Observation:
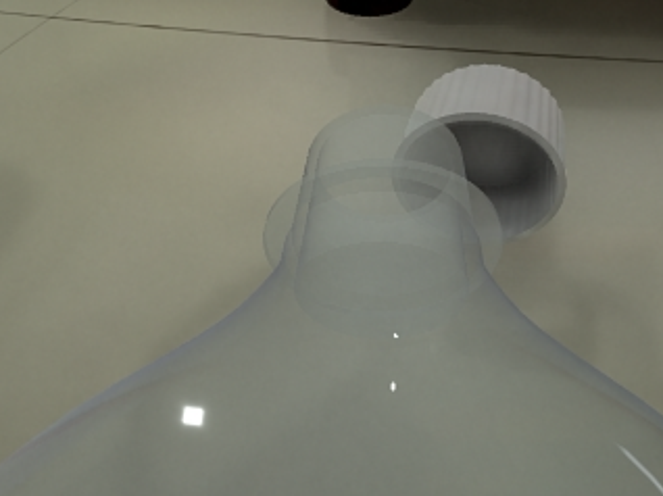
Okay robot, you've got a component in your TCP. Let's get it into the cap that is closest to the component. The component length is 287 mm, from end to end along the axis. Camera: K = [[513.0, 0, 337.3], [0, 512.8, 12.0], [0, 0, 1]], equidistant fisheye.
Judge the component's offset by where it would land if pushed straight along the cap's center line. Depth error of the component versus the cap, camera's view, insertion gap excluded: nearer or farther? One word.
nearer

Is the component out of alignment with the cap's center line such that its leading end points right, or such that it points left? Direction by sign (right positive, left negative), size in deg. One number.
-15

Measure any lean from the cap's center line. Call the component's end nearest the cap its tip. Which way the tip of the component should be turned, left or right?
It should be turned to the right.

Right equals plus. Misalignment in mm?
-15.4 mm

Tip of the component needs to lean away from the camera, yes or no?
No
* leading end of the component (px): [384, 169]
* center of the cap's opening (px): [477, 186]
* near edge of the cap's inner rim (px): [500, 123]
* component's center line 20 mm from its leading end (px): [381, 266]
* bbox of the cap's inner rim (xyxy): [399, 120, 557, 239]
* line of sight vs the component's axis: 41°
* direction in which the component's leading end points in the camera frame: [0.09, -0.40, 0.91]
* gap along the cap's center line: 0.49 cm
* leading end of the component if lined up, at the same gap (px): [473, 205]
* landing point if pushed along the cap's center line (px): [392, 150]
